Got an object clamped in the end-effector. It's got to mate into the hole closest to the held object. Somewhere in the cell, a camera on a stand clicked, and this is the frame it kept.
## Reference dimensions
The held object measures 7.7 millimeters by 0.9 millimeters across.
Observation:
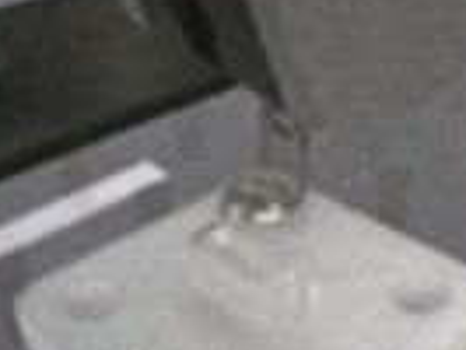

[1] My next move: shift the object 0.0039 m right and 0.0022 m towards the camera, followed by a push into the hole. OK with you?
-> No. That move goes the wrong way. Swing the object's top 4° left and 3° towards the camera, pivoting on its lower end. Twist it 9° counterclockwise, as seen from its top. Shift the object 0.0039 m left and 0.0022 m towards the camera. Then push it straight in.
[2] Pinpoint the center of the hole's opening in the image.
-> (247, 248)
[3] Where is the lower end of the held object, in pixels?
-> (282, 208)
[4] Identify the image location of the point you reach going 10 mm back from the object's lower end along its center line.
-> (284, 116)
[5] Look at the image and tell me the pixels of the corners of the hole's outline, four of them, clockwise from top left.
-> (208, 234), (225, 225), (288, 262), (271, 272)
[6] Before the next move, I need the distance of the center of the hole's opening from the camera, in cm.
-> 8.6 cm
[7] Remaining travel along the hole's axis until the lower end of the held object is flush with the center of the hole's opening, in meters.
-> 0.0031 m
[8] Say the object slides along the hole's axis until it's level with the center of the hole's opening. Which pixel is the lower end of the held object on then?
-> (283, 233)
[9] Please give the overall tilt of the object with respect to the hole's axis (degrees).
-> 5
